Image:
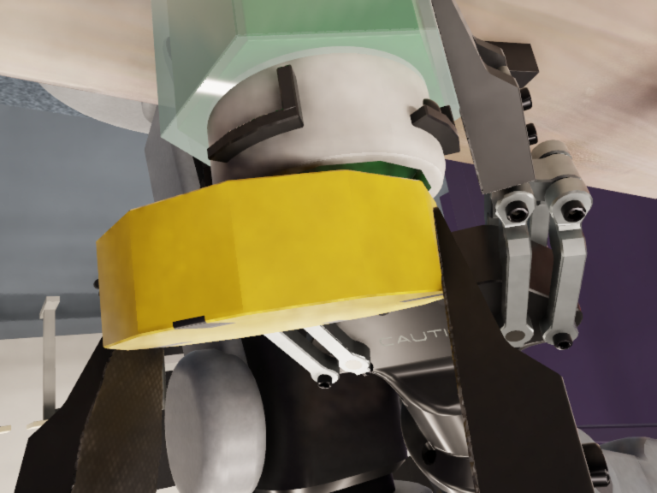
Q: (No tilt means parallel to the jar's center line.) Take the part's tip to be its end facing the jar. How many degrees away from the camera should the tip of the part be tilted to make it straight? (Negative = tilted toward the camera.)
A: 4.5°
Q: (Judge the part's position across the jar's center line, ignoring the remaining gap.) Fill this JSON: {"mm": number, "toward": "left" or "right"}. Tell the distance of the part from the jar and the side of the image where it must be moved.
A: {"mm": 12.2, "toward": "right"}
